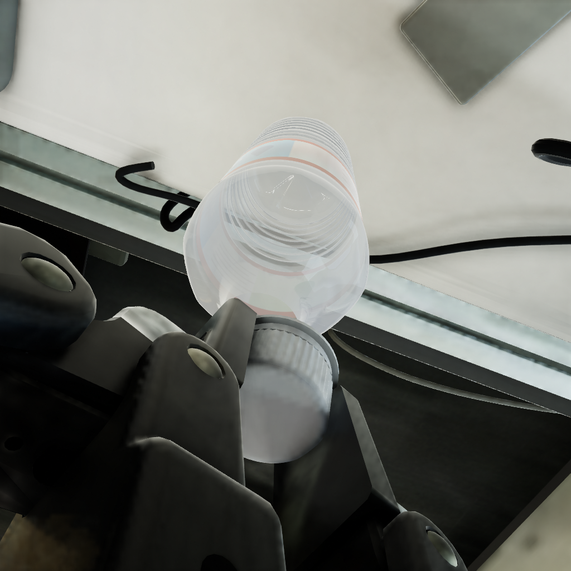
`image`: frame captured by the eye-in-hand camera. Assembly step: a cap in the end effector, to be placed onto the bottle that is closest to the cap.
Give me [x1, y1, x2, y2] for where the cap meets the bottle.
[140, 220, 450, 530]
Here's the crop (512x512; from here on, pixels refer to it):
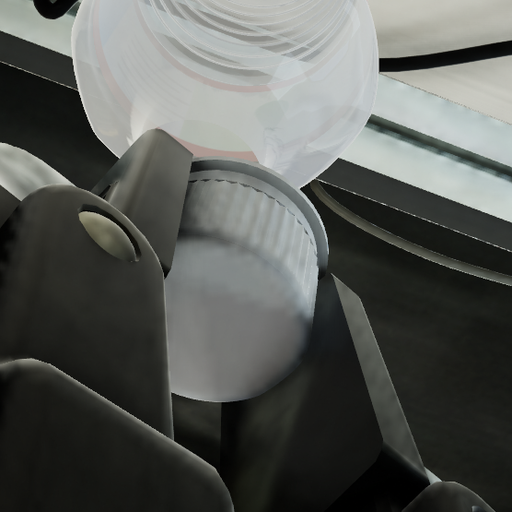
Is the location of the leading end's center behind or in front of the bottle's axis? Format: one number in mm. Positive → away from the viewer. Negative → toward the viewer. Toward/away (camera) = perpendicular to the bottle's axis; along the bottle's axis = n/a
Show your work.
Leading end at (227,243), bottle at (204,143)
Gap along the axis ≈ 32.1 mm
Pushed straight on, it lands at (246,130)
Its miss has a component of 21.9 px toward the viewer
Scale that way ≈ 4.96 px/mm
Offset = 21.9 / 4.96 = 4.4 mm
Answer: -4.4
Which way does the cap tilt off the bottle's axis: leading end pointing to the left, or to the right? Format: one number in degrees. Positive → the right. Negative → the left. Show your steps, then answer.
Leading end at (227,243)
10 mm back along its center line: (212,289)
If it were straight, that would be at (219,292)
The difference has a component of 7.0 px to the left
At about 8.04 px/mm, that's 7.0 / 8.04 = 0.9 mm
Its rear end leans asin(0.9 / 10) = 5° that way, so its leading end points to the right
Answer: 5
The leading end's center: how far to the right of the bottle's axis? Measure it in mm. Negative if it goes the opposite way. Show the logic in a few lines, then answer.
Leading end at (227,243), bottle at (204,143)
Gap along the axis ≈ 32.1 mm
Pushed straight on, it lands at (246,130)
Its miss has a component of 37.9 px to the right
Scale that way ≈ 5.71 px/mm
Offset = 37.9 / 5.71 = 6.6 mm
Answer: 6.6
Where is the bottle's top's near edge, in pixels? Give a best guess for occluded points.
(216,84)
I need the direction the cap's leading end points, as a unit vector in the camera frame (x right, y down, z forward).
[0.17, -0.42, 0.89]
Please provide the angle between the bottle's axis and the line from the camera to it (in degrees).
31
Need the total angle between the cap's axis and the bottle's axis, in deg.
5
